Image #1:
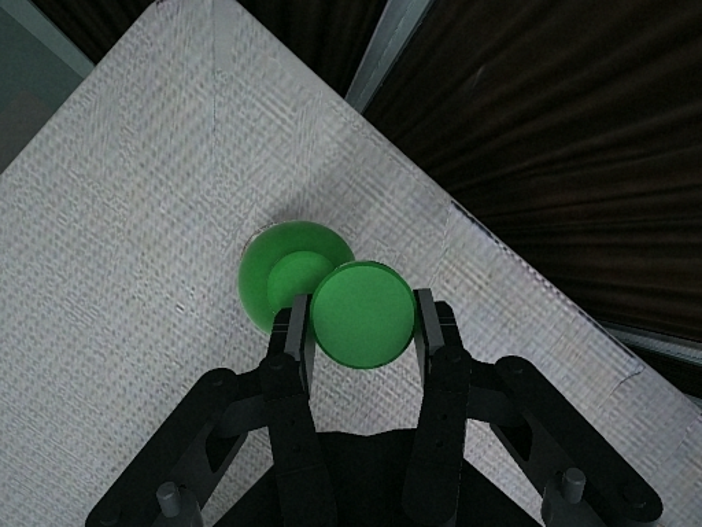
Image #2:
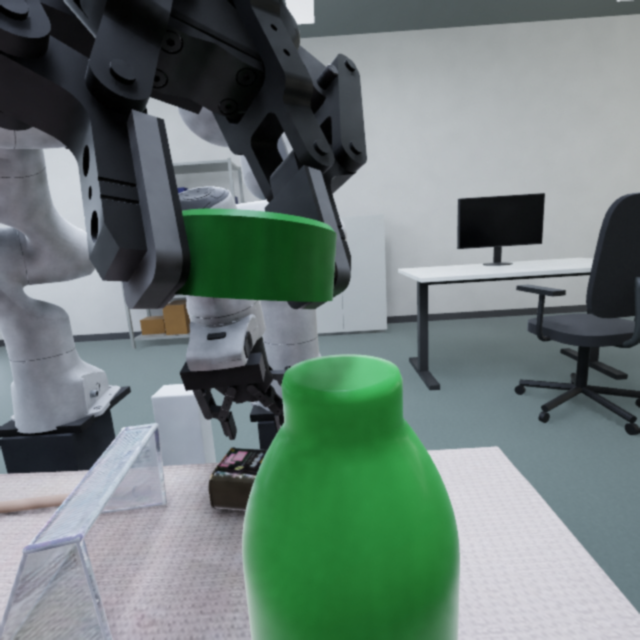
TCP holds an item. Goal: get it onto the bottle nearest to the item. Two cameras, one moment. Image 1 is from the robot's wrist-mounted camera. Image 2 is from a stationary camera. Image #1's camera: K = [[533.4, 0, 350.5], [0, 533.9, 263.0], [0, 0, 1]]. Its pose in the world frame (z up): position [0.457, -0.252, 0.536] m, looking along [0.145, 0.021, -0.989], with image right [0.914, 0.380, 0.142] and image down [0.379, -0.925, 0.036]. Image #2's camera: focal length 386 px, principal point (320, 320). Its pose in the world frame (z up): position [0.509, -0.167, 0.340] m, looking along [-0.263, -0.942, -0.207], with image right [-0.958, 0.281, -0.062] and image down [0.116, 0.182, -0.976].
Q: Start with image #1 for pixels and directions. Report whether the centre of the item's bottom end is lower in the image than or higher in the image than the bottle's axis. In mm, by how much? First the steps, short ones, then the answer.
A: Leading end at (363, 310), bottle at (304, 289)
Gap along the axis ≈ 24.3 mm
Pushed straight on, it lands at (354, 303)
Its miss has a component of 15.1 px down in the image
Scale that way ≈ 2.27 px/mm
Offset = 15.1 / 2.27 = 6.7 mm
=> lower, 6.7 mm

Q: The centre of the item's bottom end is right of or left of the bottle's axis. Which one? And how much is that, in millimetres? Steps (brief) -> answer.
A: Leading end at (363, 310), bottle at (304, 289)
Gap along the axis ≈ 24.3 mm
Pushed straight on, it lands at (354, 303)
Its miss has a component of 49.7 px right
Scale that way ≈ 2.26 px/mm
Offset = 49.7 / 2.26 = 22.0 mm
=> right, 22.0 mm

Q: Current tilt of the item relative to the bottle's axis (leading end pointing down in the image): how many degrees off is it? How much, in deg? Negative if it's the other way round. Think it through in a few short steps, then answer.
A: Leading end at (363, 310)
10 mm back along its center line: (363, 313)
If it were straight, that would be at (367, 313)
The difference has a component of 0.3 px down in the image
At about 2.63 px/mm, that's 0.3 / 2.63 = 0.1 mm
Its tail end leans asin(0.1 / 10) = 1° that way, so its leading end points up in the image
=> -1
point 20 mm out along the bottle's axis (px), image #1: (307, 293)
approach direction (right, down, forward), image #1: [-0.14, -0.04, 0.99]
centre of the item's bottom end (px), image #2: (252, 295)
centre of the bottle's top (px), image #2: (341, 371)
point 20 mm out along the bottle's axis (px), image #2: (337, 301)
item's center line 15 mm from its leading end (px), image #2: (254, 234)
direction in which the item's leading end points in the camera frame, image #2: [-0.06, 0.99, 0.10]
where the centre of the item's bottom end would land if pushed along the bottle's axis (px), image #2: (261, 387)

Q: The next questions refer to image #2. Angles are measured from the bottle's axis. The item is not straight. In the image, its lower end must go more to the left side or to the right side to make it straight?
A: right

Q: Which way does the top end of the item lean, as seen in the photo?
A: Right
